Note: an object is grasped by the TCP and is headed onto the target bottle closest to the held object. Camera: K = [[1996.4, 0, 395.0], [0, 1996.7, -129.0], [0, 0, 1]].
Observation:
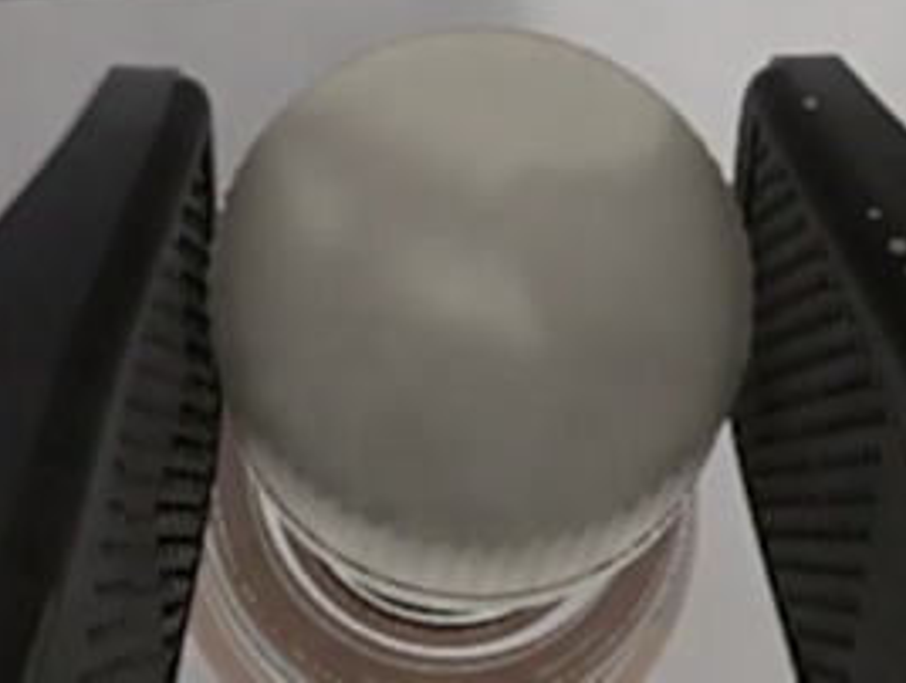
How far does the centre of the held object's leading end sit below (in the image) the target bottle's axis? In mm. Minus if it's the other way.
-5.6
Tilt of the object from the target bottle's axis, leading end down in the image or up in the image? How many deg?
down, 11.4°
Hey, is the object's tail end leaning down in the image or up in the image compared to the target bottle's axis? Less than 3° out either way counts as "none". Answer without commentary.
up
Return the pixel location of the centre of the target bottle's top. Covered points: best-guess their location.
(452, 444)
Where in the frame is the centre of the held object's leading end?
(473, 348)
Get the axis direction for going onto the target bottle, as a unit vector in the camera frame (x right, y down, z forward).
[0.00, 0.34, 0.94]
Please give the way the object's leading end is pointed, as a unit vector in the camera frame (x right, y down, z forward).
[0.00, 0.52, 0.86]
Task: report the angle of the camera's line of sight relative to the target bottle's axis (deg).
4.0°
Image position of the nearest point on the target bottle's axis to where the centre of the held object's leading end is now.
(453, 440)
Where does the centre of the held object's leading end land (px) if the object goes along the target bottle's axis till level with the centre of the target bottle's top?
(471, 354)
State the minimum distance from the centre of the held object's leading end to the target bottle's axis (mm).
5.7 mm
